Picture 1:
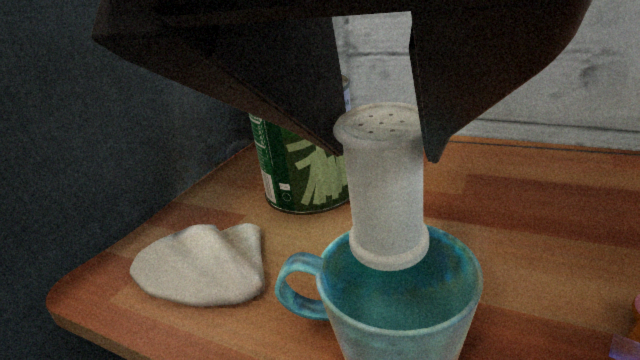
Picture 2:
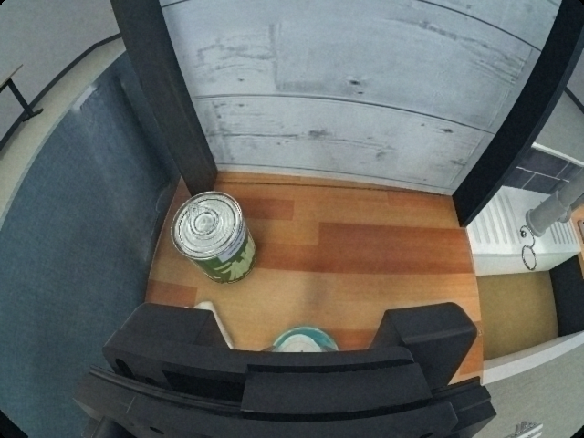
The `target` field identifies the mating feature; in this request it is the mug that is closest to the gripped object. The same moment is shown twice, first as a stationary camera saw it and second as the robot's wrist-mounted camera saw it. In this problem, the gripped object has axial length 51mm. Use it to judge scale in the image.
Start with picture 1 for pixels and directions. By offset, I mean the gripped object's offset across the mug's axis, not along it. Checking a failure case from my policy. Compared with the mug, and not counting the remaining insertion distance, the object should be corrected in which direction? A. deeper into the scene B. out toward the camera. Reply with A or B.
B
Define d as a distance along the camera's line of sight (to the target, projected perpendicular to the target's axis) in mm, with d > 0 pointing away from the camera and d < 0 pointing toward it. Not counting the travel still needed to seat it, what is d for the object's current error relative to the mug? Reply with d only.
9
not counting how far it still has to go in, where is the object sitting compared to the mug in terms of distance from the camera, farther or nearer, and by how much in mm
farther, 9 mm
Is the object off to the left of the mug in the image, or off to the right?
It's off to the left.
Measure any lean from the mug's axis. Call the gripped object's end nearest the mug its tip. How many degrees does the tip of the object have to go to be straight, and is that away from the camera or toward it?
5.4°, toward the camera
